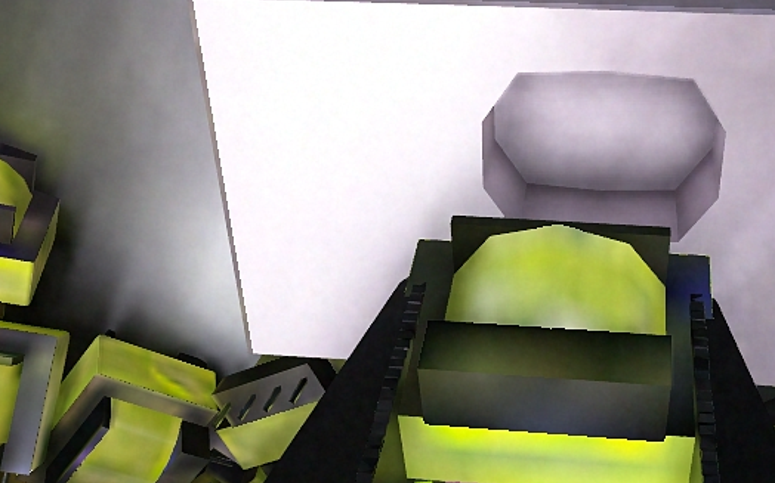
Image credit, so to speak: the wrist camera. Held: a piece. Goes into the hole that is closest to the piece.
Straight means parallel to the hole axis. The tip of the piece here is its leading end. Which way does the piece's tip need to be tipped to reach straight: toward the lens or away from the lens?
Away from the lens, by 9°.
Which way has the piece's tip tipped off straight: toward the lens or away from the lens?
Toward the lens, by 9°.
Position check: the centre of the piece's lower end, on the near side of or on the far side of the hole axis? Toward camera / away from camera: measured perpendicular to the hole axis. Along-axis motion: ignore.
Near side
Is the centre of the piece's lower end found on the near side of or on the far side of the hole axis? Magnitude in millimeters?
Near side, 1.5 mm
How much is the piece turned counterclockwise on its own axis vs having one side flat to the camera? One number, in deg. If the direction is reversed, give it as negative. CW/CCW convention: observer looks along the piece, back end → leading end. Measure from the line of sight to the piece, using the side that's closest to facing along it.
3
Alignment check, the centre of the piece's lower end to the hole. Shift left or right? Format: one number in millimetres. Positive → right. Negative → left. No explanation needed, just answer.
2.8
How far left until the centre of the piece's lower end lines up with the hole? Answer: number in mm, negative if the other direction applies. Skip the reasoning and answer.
-2.8
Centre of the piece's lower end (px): (561, 279)
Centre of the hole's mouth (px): (601, 160)
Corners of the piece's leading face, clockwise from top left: (418, 238), (709, 255), (700, 318), (425, 301)
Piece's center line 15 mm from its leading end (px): (547, 419)
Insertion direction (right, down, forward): [0.10, -0.52, 0.85]
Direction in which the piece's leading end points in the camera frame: [0.11, -0.65, 0.75]
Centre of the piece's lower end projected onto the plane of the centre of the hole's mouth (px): (575, 146)
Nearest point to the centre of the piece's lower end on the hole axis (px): (593, 296)
